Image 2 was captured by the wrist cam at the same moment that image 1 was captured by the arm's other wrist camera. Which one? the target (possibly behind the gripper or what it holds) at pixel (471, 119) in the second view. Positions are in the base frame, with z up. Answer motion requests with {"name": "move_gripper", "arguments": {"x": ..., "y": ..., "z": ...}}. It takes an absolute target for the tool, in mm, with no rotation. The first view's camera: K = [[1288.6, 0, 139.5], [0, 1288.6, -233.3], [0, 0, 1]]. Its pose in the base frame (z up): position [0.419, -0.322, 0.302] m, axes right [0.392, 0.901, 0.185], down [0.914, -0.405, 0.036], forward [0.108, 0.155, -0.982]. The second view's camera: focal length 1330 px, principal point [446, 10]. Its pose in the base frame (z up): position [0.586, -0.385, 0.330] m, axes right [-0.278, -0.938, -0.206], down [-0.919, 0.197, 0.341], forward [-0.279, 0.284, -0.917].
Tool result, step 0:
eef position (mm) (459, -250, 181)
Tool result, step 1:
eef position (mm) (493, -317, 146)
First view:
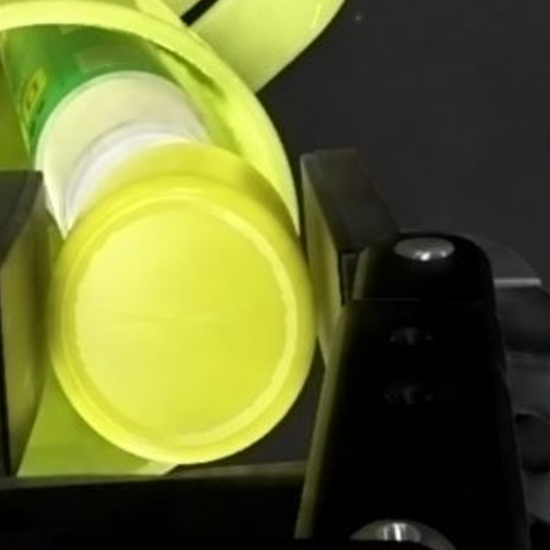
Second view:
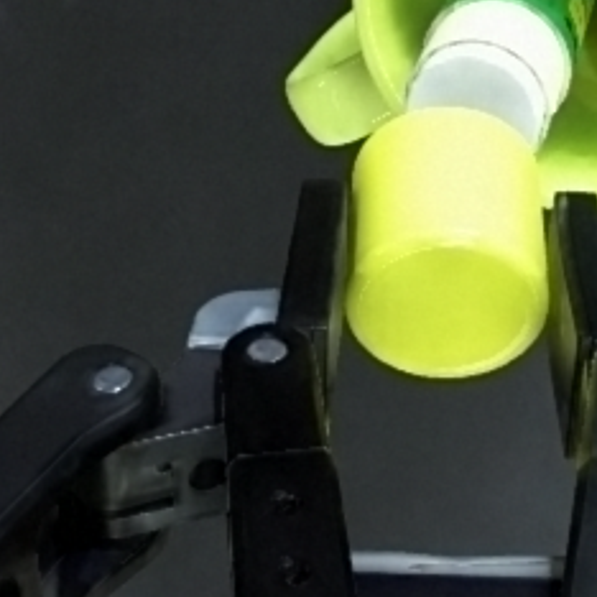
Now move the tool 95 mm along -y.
{"name": "move_gripper", "arguments": {"x": 493, "y": -412, "z": 146}}
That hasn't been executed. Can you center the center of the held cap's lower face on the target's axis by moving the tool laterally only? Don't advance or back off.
{"name": "move_gripper", "arguments": {"x": 495, "y": -318, "z": 146}}
